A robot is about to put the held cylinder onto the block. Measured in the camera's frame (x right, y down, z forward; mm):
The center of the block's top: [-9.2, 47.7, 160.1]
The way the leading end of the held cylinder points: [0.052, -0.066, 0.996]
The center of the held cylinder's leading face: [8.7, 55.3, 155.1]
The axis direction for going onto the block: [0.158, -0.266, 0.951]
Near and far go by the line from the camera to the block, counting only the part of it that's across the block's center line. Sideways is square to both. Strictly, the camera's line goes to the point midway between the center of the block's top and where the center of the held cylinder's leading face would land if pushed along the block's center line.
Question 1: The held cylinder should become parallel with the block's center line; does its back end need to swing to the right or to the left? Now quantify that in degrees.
Left, 3.0°
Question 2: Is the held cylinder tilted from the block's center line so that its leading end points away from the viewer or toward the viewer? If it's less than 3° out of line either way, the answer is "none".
Away
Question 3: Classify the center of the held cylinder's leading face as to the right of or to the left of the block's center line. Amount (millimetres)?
Right, 19.6 mm
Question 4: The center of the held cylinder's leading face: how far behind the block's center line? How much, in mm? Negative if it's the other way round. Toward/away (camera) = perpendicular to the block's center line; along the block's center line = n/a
1.4
